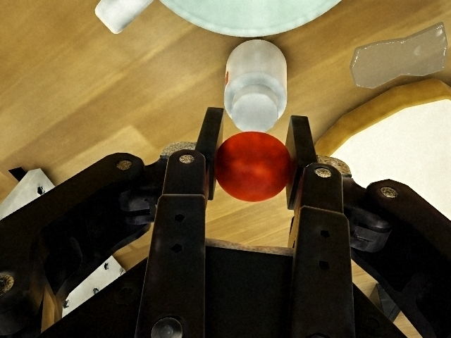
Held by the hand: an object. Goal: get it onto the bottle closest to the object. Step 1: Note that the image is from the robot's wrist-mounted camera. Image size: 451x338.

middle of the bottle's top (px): [254, 115]
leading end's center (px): [252, 162]
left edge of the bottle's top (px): [230, 114]
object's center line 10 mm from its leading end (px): [251, 179]
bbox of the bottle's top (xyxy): [230, 93, 278, 134]
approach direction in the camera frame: [0.08, -0.65, 0.76]
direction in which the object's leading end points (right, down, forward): [0.10, -0.61, 0.79]
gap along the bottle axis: 31.7 mm
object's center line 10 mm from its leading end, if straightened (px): [252, 180]
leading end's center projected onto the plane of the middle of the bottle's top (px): [254, 119]
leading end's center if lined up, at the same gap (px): [253, 157]
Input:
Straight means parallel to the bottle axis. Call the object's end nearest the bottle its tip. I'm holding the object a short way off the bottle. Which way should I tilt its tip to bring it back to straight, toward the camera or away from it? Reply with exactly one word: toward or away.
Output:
toward
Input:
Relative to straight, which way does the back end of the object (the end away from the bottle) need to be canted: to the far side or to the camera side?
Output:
Far side
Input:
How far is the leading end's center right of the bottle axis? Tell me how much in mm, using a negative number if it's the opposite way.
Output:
-0.1
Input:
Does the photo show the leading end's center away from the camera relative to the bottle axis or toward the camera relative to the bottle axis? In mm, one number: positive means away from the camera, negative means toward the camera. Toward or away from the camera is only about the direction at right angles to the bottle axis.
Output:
+2.6
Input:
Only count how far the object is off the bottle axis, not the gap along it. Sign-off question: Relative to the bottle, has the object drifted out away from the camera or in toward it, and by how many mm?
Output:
Out away from the camera, 2.6 mm
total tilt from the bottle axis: 2.8°
